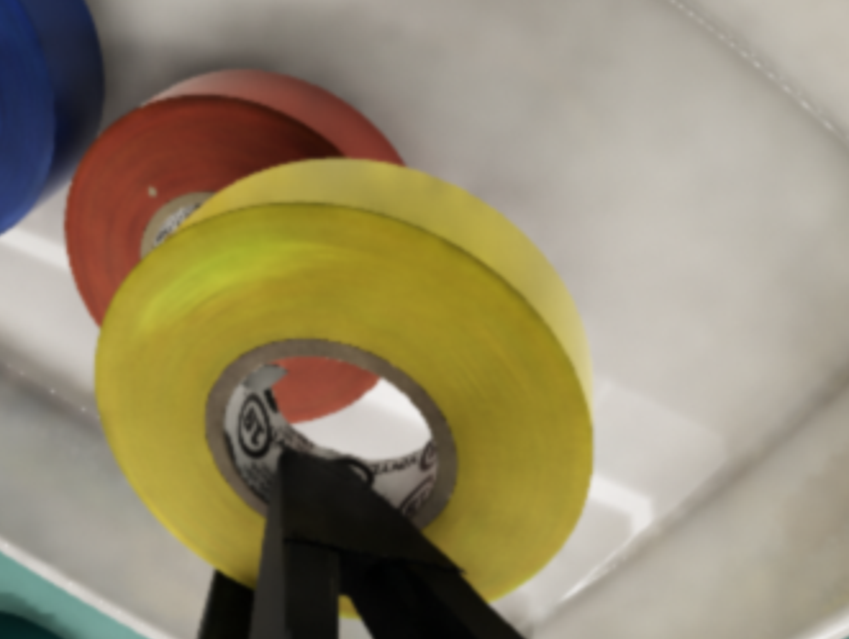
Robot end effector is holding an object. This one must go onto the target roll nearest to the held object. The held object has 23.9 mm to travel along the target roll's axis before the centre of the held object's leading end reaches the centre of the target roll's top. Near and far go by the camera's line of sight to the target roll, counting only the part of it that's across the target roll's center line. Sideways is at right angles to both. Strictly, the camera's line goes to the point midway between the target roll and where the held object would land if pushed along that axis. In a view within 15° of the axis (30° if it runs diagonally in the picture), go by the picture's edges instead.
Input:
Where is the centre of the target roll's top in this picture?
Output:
x=222, y=278
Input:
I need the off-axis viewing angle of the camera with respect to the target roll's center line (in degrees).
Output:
39.0 degrees
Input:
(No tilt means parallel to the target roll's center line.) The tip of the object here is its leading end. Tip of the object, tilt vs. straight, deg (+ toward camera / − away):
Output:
-3.9°
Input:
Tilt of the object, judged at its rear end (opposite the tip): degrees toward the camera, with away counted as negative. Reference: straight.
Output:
3.9°
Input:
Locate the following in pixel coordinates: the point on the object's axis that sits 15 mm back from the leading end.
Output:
x=332, y=439
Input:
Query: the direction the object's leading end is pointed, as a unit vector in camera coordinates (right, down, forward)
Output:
[0.25, -0.65, 0.72]
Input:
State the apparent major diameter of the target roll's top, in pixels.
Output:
376 px
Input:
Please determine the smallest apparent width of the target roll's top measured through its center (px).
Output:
296 px
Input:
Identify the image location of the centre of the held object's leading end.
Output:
x=356, y=383
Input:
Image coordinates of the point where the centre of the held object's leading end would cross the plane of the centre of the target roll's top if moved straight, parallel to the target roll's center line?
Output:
x=392, y=308
